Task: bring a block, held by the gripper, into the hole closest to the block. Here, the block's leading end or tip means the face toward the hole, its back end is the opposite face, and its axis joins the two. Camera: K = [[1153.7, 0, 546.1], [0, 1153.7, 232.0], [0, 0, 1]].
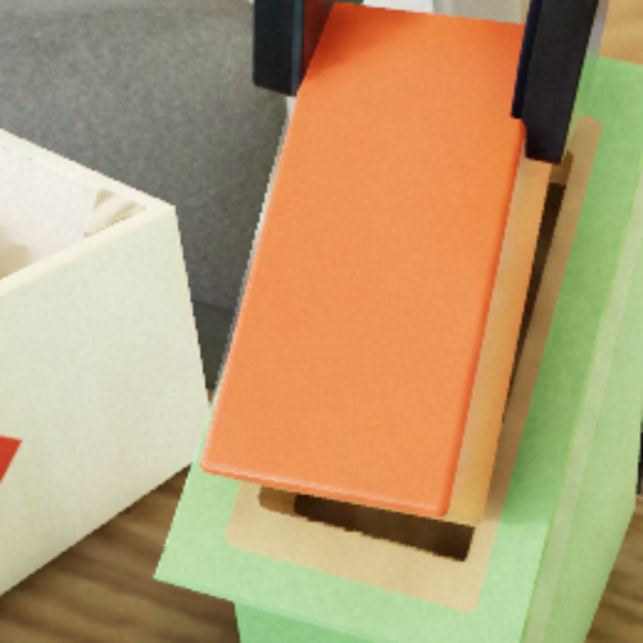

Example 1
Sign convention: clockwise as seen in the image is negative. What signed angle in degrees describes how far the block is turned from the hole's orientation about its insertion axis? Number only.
4
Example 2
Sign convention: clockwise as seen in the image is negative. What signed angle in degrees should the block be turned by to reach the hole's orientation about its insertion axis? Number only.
-4
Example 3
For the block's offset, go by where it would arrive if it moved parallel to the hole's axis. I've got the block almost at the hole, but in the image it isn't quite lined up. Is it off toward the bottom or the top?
top
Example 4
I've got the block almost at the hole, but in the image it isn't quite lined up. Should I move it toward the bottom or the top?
bottom
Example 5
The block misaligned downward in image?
No
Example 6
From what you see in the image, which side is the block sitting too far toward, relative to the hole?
The right
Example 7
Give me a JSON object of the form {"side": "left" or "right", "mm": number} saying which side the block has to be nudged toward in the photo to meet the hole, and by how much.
{"side": "left", "mm": 0.9}
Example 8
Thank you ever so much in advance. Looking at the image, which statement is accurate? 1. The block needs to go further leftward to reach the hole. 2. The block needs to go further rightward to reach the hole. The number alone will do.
1
